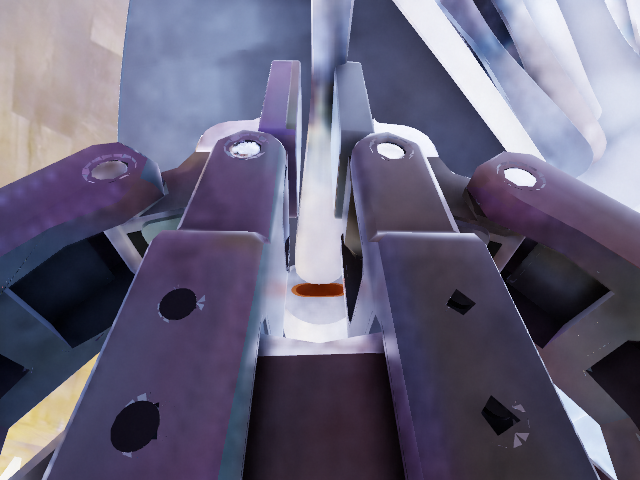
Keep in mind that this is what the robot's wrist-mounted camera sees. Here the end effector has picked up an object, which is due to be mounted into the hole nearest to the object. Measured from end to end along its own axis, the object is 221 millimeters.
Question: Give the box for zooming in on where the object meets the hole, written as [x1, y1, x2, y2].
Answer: [190, 130, 400, 340]
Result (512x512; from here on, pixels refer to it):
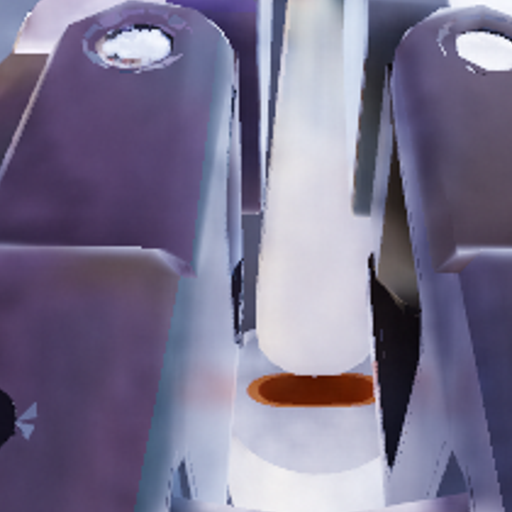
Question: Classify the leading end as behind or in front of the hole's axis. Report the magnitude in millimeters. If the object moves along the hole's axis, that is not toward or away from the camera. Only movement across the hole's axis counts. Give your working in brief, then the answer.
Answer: Leading end at (316, 372), hole at (317, 389)
Gap along the axis ≈ 7.8 mm
Pushed straight in, it lands at (315, 397)
Its miss has a component of 7.9 px toward the viewer
Scale that way ≈ 4.33 px/mm
Offset = 7.9 / 4.33 = 1.8 mm
Answer: In front, 1.8 mm
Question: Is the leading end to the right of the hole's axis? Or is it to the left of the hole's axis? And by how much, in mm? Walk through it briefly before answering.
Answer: Leading end at (316, 372), hole at (317, 389)
Gap along the axis ≈ 7.8 mm
Pushed straight in, it lands at (315, 397)
Its miss has a component of 2.0 px to the left
Scale that way ≈ 5.28 px/mm
Offset = 2.0 / 5.28 = 0.4 mm
Answer: Left, 0.4 mm
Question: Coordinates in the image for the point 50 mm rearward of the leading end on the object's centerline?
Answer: (326, 149)
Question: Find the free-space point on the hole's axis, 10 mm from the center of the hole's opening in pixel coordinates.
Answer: (318, 356)
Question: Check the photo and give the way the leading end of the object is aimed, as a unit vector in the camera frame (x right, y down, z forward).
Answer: [-0.03, 0.70, 0.71]
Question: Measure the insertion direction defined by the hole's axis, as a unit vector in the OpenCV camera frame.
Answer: [-0.02, 0.71, 0.71]
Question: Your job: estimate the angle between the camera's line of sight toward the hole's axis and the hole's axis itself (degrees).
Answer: 36°
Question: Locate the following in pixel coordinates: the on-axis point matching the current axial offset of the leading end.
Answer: (318, 364)
